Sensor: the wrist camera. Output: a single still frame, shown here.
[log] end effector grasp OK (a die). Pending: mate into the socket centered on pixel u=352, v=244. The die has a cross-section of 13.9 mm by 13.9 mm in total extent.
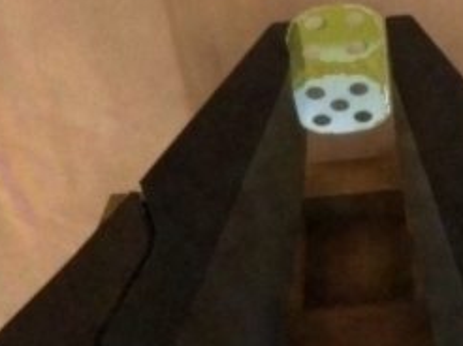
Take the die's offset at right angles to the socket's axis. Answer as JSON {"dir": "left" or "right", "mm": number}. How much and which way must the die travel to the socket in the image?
{"dir": "left", "mm": 3}

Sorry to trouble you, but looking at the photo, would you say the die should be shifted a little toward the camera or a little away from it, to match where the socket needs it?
toward

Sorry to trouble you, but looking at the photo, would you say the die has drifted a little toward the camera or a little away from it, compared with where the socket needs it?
away

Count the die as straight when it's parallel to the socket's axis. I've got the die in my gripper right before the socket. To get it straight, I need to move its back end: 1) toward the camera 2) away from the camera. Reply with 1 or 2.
2
